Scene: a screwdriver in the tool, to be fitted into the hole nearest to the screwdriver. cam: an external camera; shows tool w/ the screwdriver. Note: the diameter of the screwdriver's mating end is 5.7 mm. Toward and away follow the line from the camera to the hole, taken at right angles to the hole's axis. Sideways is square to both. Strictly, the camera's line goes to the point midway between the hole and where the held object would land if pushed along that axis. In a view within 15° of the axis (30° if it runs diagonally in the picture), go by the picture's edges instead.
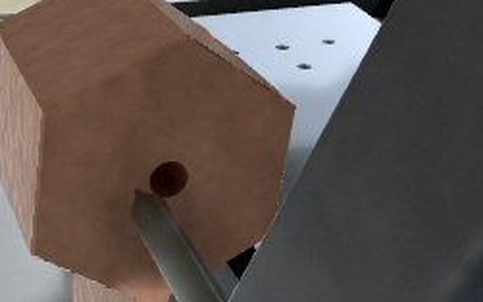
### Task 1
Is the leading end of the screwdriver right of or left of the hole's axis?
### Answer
Left

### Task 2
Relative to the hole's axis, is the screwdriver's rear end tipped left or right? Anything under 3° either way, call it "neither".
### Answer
neither

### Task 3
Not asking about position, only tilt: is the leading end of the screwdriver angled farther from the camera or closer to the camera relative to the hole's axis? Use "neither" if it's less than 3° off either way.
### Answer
neither

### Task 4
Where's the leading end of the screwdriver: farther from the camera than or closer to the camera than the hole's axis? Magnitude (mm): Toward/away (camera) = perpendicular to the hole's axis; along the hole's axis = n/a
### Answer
Closer, 5.1 mm

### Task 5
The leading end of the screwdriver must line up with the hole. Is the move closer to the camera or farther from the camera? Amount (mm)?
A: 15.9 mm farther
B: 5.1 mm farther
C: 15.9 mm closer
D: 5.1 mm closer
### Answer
B
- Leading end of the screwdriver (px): (135, 188)
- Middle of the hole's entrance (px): (168, 179)
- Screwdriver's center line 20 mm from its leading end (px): (179, 262)
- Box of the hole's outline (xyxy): [149, 161, 188, 197]
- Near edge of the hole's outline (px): (159, 165)
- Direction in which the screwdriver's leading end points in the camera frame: [-0.40, -0.42, 0.82]
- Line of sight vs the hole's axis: 34°
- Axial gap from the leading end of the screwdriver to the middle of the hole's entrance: 4.3 mm
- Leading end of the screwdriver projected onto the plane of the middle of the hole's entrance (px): (126, 175)
